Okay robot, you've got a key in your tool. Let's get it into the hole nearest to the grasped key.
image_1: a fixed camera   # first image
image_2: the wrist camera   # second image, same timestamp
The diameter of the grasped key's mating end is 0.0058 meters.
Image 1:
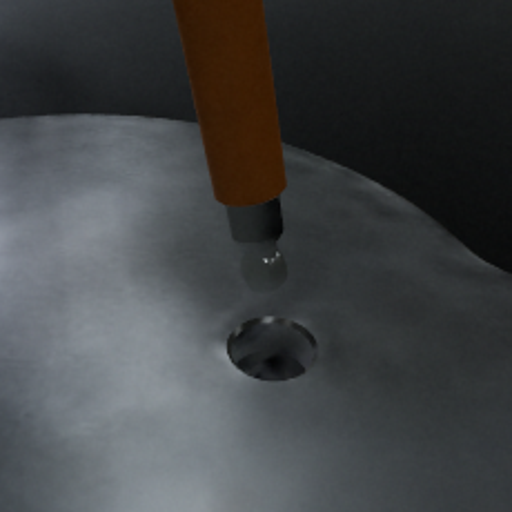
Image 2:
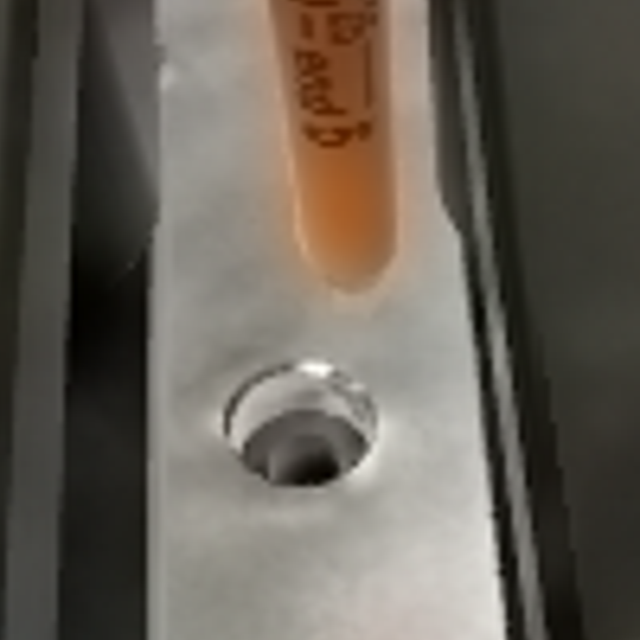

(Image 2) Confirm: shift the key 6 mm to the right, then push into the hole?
Not yet. That move goes the wrong way. Tilt the key's top 14.3 degrees further from the camera, pivoting on its lower end. Move the key 6 mm to the left. Then slide it straight in.
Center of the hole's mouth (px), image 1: (272,347)
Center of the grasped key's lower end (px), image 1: (266,285)
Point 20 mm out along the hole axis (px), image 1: (283,227)
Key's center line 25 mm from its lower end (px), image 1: (225,45)
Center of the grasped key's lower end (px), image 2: (355,293)
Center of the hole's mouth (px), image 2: (299,423)
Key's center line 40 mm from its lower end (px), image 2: (332,55)
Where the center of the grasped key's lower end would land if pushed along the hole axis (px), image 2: (363,403)
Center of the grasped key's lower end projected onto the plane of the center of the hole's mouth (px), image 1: (260,375)
